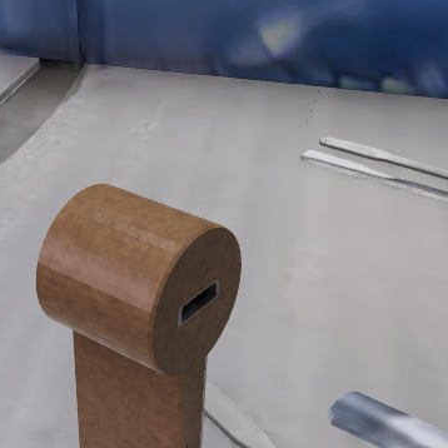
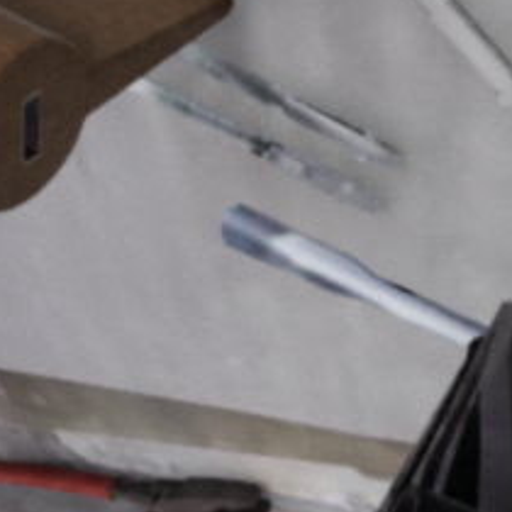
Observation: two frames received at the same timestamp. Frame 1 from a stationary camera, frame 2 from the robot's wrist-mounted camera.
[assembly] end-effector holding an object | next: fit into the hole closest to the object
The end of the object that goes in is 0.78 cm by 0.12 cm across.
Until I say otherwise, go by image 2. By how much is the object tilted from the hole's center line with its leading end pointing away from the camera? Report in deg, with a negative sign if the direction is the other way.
0
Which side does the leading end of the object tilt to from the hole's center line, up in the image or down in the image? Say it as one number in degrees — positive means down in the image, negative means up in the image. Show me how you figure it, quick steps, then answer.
Leading end at [223, 221]
30 mm back along its center line: [409, 306]
If it were straight, that would be at [408, 308]
The difference has a component of 1.5 px up in the image
At about 6.53 px/mm, that's 1.5 / 6.53 = 0.2 mm
Its rear end leans asin(0.2 / 30) = 0° that way
So: 0
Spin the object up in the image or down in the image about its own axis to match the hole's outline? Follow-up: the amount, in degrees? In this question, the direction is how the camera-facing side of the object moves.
down, 3 degrees
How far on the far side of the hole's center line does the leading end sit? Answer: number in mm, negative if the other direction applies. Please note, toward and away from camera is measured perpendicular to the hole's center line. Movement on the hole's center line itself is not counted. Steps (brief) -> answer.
Image 2: leading end at [223, 221], hole at [32, 129]
Image 1: leading end at [335, 402], hole at [199, 302]
Let g be the gap along the axis, d the offset away from image 2's camera, and s the offset downward in image 2
s ≈ 0.3 mm
In image 2 it looks 25.2 mm out along the axis: 0.89 g + 0.45 d = 25.2
In image 1 it looks 5.4 mm across the axis (down is positive): 1.0 d - 0.07 s = 5.4
Solving: g = 25.6 mm, d = 5.4 mm
So: 5.4
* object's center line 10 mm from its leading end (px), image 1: [404, 434]
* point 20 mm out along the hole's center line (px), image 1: [315, 351]
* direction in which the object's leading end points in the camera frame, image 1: [-0.76, -0.26, 0.59]
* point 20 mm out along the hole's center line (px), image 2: [178, 197]
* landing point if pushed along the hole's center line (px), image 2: [50, 140]
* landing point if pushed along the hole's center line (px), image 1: [184, 333]
